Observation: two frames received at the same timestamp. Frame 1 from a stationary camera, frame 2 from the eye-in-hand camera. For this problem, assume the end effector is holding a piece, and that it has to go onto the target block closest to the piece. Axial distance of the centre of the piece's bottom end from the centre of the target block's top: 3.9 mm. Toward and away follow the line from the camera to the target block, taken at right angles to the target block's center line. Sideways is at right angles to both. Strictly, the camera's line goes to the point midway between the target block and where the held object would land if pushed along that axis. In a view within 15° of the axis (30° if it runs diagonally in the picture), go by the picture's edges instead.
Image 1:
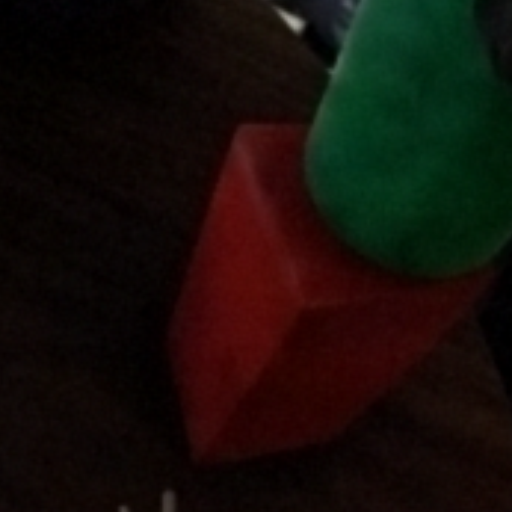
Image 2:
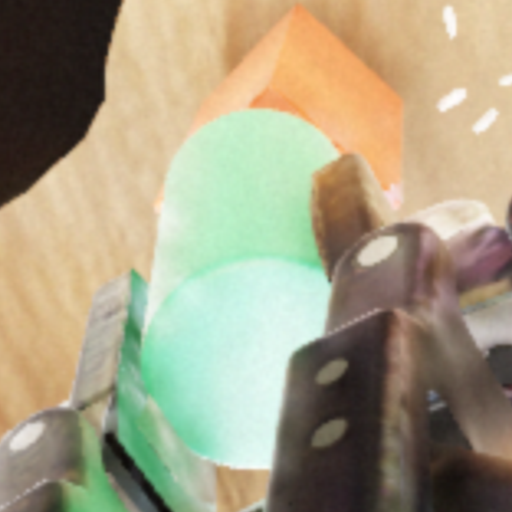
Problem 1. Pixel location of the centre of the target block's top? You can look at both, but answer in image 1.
(368, 199)

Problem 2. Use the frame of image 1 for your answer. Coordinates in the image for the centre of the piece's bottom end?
(409, 181)

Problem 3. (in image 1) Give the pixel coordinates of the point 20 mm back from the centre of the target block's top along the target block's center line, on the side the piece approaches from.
(436, 82)

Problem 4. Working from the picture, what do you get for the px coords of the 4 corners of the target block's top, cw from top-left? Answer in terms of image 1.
(235, 121), (411, 121), (500, 276), (303, 309)

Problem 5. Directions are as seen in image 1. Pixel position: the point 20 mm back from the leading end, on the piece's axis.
(474, 67)

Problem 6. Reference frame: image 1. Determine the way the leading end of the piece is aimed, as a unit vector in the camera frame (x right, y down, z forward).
[-0.15, 0.67, 0.72]

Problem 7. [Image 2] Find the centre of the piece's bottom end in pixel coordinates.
(256, 194)

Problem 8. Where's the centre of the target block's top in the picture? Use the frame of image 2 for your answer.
(275, 206)

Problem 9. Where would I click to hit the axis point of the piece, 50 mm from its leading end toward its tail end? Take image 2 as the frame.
(265, 337)

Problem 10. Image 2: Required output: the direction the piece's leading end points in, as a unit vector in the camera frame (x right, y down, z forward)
[-0.03, -0.38, 0.92]

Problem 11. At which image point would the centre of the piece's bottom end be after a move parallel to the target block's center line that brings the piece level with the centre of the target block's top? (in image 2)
(259, 186)

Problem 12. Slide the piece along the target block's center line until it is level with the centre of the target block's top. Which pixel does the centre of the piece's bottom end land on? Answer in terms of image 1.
(397, 201)

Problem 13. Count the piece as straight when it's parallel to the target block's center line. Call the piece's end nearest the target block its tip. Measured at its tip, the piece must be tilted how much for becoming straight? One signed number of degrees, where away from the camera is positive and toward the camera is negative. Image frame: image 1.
-7°

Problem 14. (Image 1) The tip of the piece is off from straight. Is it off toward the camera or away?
away

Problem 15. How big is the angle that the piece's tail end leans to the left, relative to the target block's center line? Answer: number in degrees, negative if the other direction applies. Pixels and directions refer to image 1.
1

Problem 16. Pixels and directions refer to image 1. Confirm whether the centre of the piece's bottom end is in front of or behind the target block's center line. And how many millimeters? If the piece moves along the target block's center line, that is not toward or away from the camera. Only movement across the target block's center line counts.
Behind, 3 mm

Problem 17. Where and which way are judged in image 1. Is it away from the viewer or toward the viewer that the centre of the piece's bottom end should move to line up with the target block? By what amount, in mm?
Toward, 3 mm

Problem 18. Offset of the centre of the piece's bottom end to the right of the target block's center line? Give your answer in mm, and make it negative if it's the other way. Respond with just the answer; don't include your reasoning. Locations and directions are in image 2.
-3

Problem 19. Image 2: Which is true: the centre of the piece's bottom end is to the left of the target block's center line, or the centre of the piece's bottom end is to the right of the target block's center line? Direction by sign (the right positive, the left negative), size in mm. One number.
-3
